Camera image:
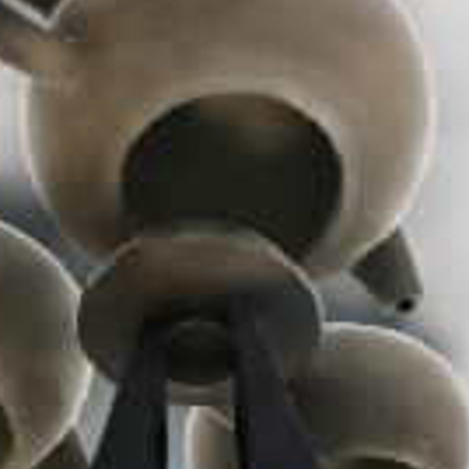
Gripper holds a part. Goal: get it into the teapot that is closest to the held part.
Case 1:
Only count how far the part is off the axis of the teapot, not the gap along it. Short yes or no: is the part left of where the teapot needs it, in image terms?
Yes
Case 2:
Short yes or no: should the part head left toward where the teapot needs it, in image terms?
No
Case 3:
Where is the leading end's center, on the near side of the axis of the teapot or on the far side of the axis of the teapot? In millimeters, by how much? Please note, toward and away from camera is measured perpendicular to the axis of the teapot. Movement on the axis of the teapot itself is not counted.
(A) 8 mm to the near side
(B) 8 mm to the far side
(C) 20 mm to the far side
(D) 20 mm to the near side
C
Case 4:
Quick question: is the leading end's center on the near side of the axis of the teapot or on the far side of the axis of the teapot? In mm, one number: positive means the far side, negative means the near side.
20
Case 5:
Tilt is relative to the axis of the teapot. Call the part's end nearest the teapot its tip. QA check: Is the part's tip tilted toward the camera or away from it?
The tip is tilted 5° toward the camera.
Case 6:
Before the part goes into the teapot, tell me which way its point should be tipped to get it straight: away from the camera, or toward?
Away
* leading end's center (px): [198, 291]
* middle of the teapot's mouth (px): [230, 193]
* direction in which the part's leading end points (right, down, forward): [-0.03, -0.76, 0.65]
